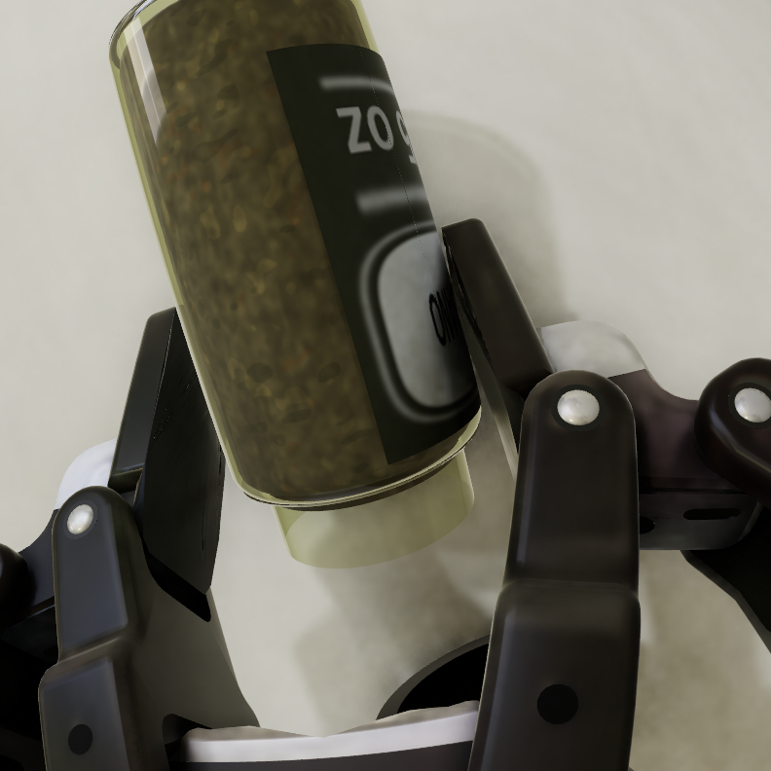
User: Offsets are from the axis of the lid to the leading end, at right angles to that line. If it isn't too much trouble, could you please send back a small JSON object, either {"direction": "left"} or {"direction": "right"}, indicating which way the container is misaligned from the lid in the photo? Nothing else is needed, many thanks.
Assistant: {"direction": "left"}

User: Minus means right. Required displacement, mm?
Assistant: -4 mm

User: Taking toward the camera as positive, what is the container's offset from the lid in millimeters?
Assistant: -3 mm

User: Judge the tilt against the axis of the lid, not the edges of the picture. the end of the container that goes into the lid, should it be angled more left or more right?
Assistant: right

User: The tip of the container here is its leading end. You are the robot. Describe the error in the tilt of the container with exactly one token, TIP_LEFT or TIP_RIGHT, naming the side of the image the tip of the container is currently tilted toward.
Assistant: TIP_LEFT

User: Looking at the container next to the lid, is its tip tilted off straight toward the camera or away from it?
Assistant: Its tip is tilted off away from the camera.
